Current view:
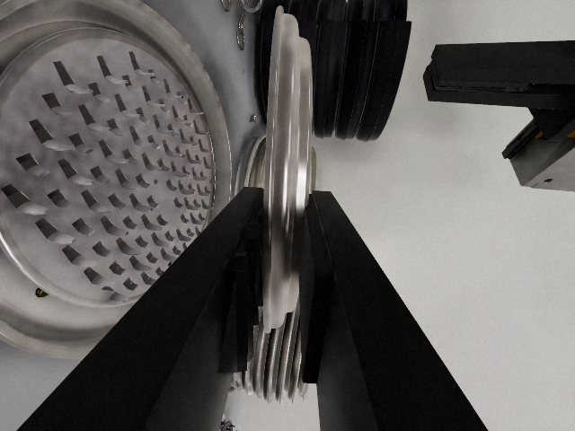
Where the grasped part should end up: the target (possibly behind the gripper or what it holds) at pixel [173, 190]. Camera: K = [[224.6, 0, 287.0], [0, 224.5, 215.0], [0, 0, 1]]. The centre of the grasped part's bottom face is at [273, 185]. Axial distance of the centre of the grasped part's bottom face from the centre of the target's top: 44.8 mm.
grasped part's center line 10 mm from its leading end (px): [291, 185]
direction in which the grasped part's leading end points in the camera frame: [-1.00, -0.04, -0.03]
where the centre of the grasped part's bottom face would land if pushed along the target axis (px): [201, 177]
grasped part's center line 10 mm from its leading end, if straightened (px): [291, 186]
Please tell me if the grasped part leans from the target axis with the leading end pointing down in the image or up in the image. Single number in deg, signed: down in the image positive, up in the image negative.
3.4
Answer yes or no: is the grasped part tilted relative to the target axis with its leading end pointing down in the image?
yes
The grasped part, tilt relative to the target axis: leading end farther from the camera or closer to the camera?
closer
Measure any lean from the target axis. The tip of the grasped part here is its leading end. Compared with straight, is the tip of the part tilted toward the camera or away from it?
The tip is tilted 10.5° toward the camera.
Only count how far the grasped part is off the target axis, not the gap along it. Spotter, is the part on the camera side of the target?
No
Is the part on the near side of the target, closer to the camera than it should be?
No
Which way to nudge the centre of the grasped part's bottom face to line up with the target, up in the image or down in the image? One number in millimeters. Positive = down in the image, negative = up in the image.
8.4
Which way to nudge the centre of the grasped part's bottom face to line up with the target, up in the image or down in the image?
down
